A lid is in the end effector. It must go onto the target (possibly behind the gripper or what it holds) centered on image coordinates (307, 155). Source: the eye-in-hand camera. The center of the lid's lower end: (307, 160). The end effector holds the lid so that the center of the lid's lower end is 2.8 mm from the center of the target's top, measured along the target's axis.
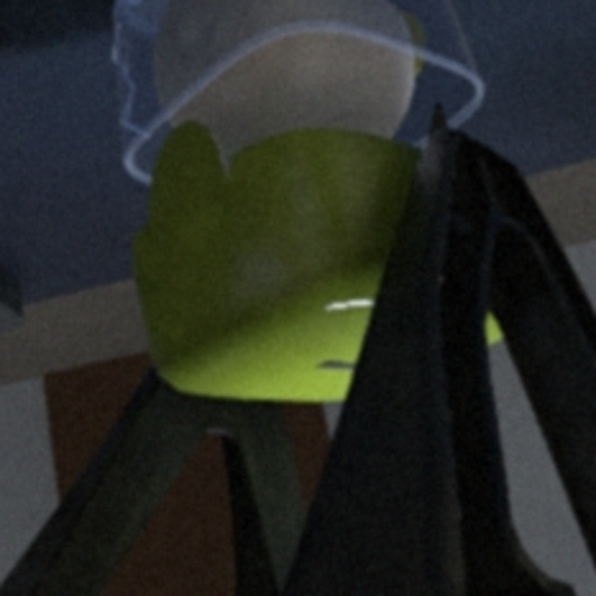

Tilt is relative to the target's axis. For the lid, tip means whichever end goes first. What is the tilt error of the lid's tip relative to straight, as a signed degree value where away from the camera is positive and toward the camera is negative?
+2°
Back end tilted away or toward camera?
toward
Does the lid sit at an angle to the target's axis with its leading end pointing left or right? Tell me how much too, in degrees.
Right, 2 deg
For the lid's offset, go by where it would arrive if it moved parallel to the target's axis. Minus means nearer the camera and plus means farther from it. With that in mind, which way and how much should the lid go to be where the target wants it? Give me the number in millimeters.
+3.8 mm
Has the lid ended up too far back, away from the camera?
No
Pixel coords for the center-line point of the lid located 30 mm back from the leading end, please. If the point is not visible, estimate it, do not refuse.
(346, 360)
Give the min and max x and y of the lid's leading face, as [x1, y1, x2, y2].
[157, 110, 435, 199]
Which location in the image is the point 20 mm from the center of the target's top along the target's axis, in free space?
(335, 280)
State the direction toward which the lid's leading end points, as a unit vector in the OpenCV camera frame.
[-0.16, -0.88, 0.44]
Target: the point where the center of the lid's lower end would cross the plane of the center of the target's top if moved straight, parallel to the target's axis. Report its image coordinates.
(304, 143)
